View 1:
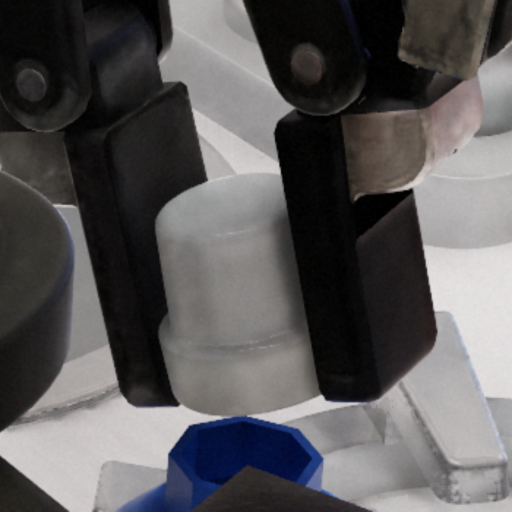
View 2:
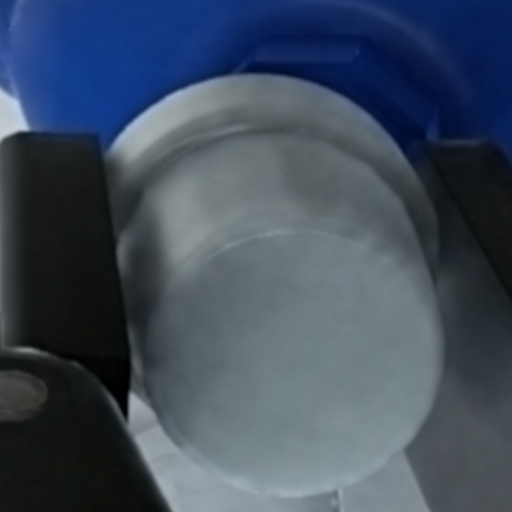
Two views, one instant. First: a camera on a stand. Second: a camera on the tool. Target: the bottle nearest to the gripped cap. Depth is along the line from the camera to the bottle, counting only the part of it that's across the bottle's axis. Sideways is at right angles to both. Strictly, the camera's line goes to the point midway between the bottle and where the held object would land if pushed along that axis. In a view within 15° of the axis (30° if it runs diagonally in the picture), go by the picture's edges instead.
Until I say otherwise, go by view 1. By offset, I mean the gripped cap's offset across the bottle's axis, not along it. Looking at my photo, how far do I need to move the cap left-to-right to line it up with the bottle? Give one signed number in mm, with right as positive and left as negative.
-2 mm

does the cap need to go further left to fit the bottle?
yes

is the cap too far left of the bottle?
no

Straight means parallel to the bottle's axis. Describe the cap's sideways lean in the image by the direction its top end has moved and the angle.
Left, 15°

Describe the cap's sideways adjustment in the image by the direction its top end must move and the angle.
Right, 15°

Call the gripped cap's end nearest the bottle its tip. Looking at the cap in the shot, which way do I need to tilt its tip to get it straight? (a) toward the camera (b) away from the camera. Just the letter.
b

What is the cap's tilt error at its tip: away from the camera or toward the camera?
The tip is off by 5° toward the camera.

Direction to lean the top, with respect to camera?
Toward the camera.
